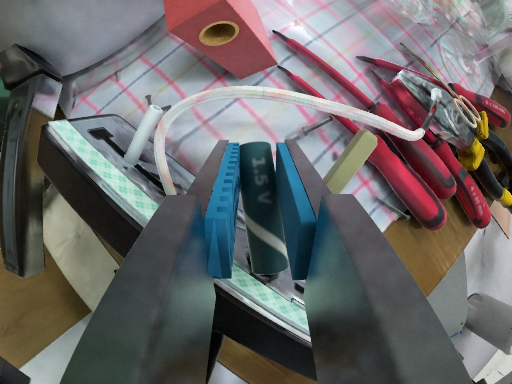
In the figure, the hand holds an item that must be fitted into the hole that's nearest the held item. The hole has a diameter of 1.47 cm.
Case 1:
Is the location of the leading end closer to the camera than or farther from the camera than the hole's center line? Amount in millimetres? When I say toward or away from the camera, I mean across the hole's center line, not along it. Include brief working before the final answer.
Leading end at (252, 146), hole at (219, 34)
Gap along the axis ≈ 54.6 mm
Pushed straight in, it lands at (219, 31)
Its miss has a component of 2.2 px closer to the camera
Scale that way ≈ 1.3 px/mm
Offset = 2.2 / 1.3 = 1.7 mm
=> Closer, 1.7 mm
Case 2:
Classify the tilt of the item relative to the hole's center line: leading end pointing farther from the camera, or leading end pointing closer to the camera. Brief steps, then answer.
If it were straight, the item would be seen about 80° from end-on
It's seen about 75° from end-on
Its back end leans 80 - 75 = 5° closer to the camera, so its leading end points farther from the camera
=> Farther
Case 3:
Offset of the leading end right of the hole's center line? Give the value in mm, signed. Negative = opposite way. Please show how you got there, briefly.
Leading end at (252, 146), hole at (219, 34)
Gap along the axis ≈ 54.6 mm
Pushed straight in, it lands at (219, 31)
Its miss has a component of 0.9 px right
Scale that way ≈ 2.28 px/mm
Offset = 0.9 / 2.28 = 0.4 mm
=> 0.4
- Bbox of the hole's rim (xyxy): [202, 23, 235, 43]
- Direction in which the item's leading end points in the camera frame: [-0.14, -0.99, 0.07]
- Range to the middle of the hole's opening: 11.5 cm
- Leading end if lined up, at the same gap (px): (251, 147)
